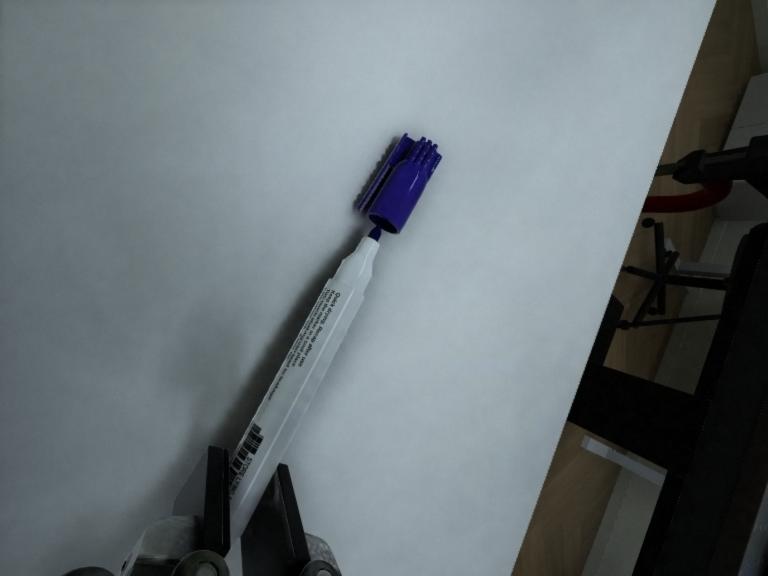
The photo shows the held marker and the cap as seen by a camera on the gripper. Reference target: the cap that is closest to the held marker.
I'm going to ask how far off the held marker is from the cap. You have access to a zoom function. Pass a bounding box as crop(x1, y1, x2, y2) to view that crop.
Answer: crop(320, 170, 420, 270)
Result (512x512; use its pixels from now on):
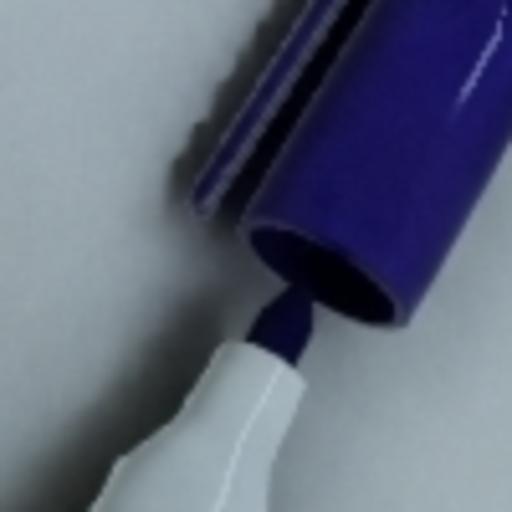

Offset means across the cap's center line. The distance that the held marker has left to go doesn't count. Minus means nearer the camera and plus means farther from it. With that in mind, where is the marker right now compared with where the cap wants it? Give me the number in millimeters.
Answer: -2.1 mm

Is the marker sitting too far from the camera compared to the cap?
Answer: No

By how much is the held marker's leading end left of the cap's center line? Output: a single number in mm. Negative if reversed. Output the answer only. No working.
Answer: 0.8

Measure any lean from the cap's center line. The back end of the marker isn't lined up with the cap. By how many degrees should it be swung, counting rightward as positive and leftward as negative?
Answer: -2°

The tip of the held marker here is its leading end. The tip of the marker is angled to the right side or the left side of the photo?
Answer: It is angled to the left side.

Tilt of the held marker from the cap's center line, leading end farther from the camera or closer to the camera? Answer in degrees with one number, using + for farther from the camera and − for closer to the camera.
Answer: 5

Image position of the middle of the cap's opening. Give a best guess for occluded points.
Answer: (322, 276)

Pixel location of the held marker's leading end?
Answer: (306, 285)

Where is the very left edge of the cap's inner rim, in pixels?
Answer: (250, 232)

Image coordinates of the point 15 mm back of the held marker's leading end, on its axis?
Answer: (218, 450)

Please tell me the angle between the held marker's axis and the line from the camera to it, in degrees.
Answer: 68

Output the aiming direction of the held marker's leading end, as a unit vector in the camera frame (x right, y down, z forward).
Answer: [0.44, -0.87, 0.22]

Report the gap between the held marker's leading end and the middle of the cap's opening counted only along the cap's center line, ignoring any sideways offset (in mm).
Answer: 2.0
